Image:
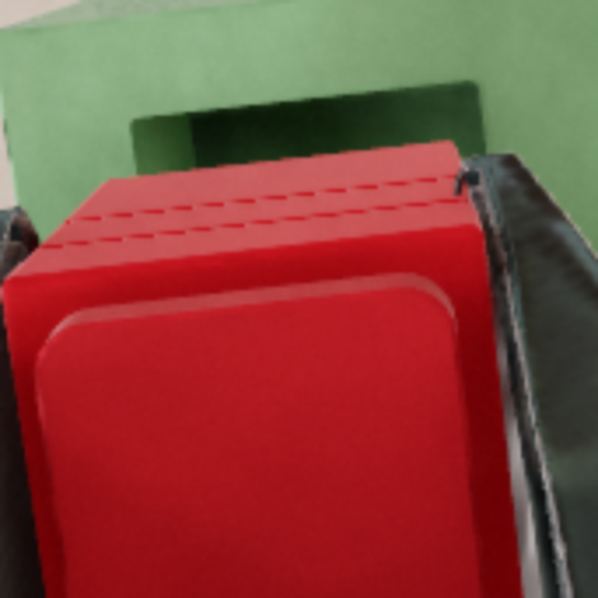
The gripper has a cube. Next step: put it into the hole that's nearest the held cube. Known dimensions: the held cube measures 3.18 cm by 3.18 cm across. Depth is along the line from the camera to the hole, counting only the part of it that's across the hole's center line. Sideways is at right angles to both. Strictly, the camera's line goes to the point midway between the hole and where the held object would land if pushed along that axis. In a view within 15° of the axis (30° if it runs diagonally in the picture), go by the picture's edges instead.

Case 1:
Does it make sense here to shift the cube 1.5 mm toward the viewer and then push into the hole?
Not yet. Tilt the cube's back end 4° to the left and 4° away from the viewer, pivoting on its leading end. Then make that move, and guide it straight in.

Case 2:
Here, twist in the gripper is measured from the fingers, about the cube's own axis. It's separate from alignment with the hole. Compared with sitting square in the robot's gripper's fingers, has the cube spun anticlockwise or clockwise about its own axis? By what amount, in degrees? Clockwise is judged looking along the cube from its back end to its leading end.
0°

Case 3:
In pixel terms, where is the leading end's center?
(298, 334)

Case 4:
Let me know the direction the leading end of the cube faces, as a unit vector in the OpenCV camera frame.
[0.00, -0.12, 0.99]

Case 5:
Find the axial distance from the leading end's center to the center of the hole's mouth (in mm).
15.9

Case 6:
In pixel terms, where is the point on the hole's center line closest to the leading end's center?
(301, 317)

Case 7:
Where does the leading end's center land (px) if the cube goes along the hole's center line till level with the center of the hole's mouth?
(321, 286)

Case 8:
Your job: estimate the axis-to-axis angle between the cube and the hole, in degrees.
6
